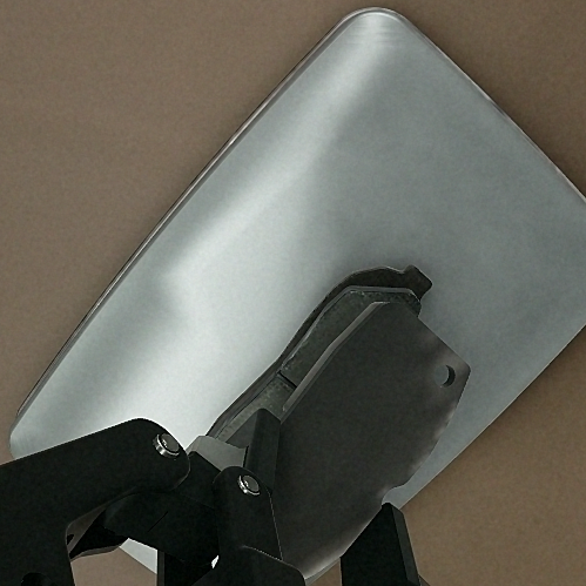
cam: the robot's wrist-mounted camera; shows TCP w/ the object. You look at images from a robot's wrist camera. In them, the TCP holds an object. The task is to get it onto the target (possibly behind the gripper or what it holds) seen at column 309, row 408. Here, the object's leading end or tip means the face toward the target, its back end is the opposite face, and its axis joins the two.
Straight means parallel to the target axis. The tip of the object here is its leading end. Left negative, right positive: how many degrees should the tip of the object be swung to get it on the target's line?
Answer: 11°
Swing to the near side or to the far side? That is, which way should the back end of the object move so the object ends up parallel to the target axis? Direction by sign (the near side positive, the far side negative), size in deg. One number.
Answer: -14
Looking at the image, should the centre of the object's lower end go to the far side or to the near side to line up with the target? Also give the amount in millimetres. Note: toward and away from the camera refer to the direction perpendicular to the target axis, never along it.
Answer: far side, 4.7 mm
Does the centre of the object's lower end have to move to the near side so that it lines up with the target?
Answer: no
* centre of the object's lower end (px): (308, 430)
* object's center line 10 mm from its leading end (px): (315, 438)
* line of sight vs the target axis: 25°
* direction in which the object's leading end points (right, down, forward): [-0.28, 0.08, 0.96]
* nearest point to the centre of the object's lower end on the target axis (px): (307, 444)
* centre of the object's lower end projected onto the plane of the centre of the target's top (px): (311, 395)
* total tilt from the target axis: 18°
